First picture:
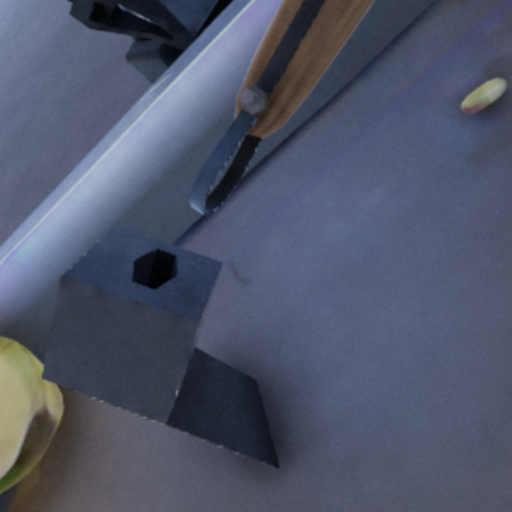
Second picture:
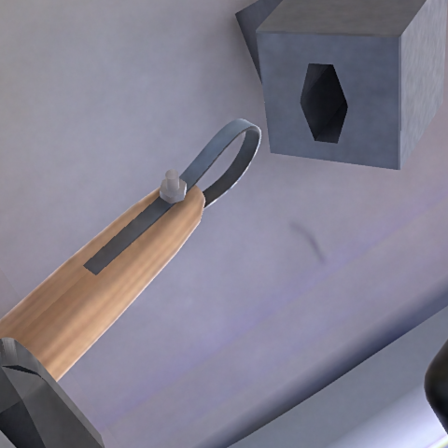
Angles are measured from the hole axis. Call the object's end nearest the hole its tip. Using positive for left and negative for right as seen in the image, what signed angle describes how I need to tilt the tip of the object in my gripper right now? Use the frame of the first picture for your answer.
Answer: -14°

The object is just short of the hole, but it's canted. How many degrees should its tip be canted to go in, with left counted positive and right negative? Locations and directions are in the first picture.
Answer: -14°

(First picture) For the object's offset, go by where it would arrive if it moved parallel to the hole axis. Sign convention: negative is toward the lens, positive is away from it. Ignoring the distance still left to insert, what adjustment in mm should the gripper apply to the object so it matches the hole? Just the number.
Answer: 5.9

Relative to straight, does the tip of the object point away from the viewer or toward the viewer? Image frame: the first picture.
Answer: toward

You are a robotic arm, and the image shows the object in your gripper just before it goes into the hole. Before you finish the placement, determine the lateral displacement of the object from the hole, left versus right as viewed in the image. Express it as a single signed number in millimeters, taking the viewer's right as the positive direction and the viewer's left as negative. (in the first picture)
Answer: +7.2 mm

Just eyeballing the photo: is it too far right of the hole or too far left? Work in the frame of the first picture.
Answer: It's too far right.

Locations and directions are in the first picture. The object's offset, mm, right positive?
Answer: 7.2 mm
